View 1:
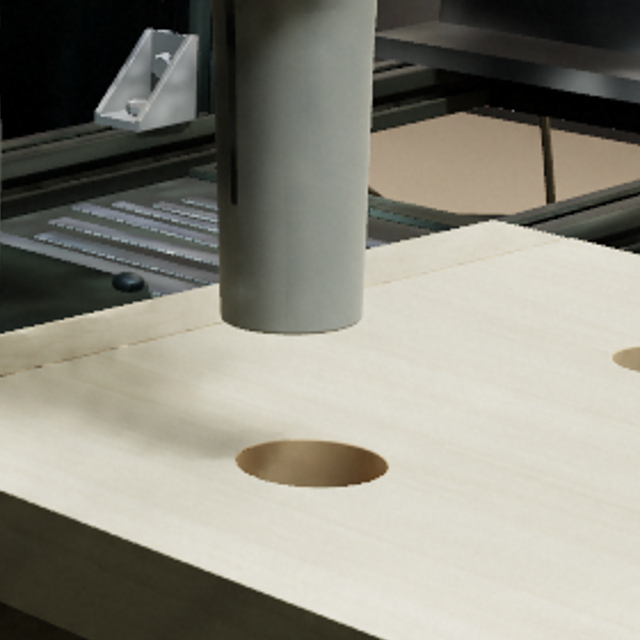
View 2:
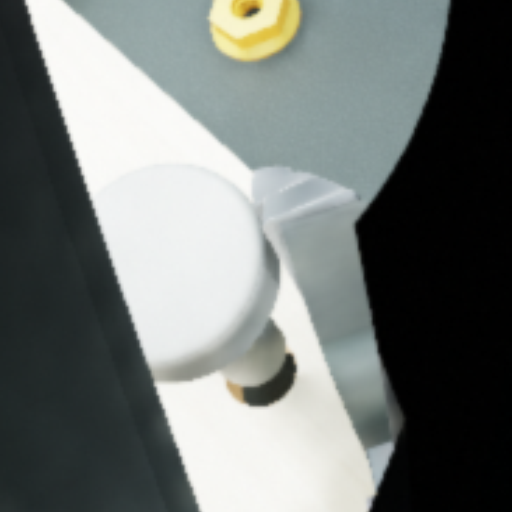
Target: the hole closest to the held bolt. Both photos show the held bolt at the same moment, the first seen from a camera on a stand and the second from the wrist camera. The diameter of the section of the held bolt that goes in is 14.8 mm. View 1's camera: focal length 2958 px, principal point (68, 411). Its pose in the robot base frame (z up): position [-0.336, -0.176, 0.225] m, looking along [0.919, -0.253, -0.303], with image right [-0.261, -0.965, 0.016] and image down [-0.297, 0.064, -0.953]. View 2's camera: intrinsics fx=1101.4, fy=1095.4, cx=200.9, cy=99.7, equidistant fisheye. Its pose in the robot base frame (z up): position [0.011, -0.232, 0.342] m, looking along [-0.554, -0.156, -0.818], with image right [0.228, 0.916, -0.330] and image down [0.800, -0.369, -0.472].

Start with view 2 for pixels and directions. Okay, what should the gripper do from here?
Move the held bolt 2.7 mm left. Then guide it straight in.
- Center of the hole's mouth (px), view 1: (311, 463)
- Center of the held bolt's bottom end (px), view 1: (291, 318)
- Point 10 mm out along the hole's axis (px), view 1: (315, 369)
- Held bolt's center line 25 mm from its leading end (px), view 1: (293, 73)
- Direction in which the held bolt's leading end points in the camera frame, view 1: [0.01, 0.96, 0.28]
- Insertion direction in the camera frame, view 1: [-0.02, 0.95, 0.30]
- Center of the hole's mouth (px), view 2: (260, 371)
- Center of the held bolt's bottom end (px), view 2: (251, 351)
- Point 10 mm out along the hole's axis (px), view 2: (246, 358)
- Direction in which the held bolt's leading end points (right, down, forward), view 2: [0.30, 0.45, 0.84]
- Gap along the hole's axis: 15.4 mm
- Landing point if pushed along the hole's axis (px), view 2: (272, 371)
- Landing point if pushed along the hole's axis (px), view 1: (285, 462)
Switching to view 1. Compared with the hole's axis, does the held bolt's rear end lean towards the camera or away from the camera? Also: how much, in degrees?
Away, 1.3°
